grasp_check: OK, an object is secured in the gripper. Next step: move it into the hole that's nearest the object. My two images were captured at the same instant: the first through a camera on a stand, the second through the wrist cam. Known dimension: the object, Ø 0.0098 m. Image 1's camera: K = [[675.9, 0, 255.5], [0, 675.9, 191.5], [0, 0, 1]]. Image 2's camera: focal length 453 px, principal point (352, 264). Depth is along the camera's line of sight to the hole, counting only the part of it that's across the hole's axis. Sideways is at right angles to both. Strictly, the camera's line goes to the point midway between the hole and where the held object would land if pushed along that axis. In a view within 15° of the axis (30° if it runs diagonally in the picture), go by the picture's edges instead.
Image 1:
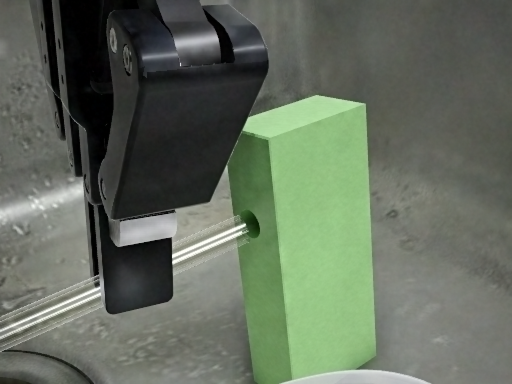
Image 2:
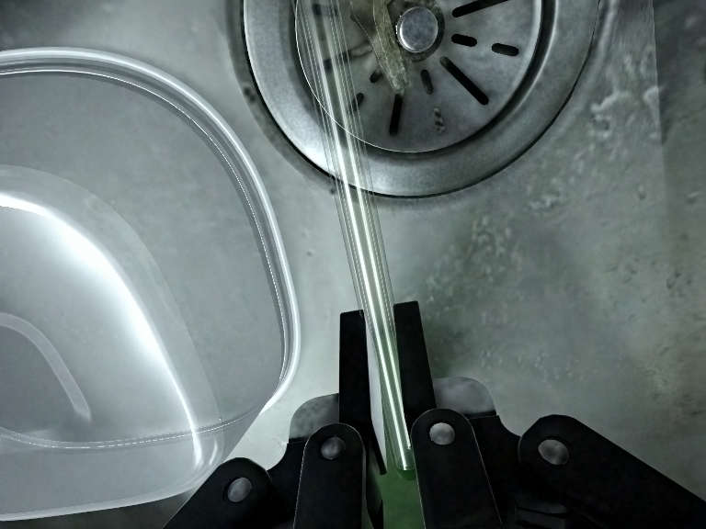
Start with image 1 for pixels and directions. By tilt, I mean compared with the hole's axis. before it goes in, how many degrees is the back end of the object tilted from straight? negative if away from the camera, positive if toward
-17°
